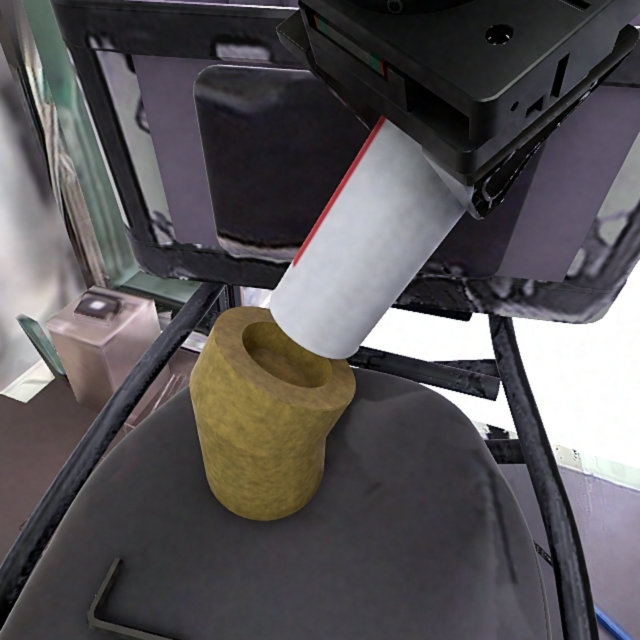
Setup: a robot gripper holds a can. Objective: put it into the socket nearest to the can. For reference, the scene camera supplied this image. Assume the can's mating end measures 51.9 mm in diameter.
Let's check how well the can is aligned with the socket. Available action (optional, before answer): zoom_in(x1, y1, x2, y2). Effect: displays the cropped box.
zoom_in(160, 80, 540, 460)
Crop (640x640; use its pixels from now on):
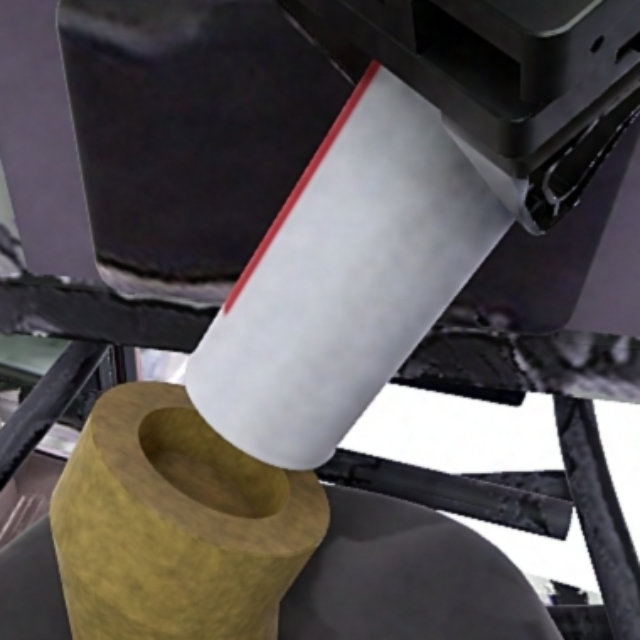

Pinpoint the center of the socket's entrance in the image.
(216, 459)

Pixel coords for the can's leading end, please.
(260, 407)

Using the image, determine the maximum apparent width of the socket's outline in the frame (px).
167

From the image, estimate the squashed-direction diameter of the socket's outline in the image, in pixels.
85

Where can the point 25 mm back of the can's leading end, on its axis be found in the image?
(303, 344)

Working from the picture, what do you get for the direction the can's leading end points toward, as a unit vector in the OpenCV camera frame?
[-0.50, 0.72, 0.48]

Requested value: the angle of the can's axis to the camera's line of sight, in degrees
60

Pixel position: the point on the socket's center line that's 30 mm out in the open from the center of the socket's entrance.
(259, 384)

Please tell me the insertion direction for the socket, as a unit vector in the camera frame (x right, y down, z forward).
[-0.46, 0.78, 0.42]

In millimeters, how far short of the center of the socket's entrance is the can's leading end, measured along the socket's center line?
24.3 mm

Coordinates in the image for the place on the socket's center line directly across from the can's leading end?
(250, 399)

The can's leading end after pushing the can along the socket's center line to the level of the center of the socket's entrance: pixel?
(224, 467)

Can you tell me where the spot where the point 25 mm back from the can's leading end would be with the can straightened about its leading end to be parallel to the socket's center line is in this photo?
(299, 339)

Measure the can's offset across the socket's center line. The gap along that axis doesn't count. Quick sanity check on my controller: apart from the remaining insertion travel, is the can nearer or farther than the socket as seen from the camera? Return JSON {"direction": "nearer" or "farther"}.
{"direction": "nearer"}

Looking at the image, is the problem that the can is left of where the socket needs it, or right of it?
It's right of it.

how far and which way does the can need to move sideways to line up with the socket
3.7 mm left

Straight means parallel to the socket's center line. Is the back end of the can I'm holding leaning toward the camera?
Yes.

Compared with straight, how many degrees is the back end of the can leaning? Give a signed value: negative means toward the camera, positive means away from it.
-4°
